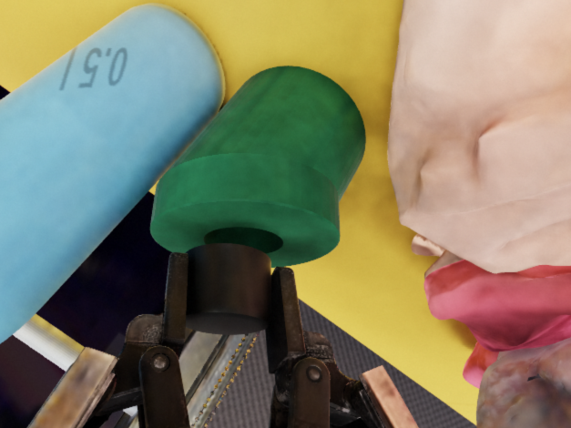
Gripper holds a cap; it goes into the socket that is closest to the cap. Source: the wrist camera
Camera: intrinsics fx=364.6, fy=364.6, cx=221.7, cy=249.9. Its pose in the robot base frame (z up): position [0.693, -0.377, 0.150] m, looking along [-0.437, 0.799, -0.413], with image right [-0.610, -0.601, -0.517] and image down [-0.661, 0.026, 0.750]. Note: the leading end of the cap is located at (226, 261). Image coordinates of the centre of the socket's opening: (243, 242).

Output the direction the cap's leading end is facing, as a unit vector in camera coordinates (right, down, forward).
[0.05, -0.91, 0.41]

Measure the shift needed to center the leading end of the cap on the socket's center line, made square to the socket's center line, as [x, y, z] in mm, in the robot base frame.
[-15.2, 8.5, -5.7]

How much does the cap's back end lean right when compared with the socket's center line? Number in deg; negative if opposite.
1

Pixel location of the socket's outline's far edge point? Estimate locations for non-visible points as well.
(241, 254)

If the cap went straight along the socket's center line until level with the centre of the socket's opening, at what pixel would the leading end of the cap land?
(229, 228)

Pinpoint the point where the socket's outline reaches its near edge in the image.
(244, 227)

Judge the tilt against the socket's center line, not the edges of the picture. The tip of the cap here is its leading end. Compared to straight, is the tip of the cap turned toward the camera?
No

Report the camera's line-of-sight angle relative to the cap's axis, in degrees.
67

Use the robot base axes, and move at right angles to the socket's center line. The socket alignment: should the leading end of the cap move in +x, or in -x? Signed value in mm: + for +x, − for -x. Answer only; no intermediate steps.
-15.2

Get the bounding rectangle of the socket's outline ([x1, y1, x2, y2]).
[203, 227, 283, 255]

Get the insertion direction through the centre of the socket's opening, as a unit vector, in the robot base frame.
[0.44, 0.19, -0.88]

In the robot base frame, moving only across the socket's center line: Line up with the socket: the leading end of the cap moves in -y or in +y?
+y

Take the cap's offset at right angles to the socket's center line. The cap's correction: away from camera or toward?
Away from the camera.

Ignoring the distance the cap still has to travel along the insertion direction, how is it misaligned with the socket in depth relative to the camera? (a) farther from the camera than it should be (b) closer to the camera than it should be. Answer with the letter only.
b

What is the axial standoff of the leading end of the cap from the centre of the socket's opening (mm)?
15.6

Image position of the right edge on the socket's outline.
(283, 244)
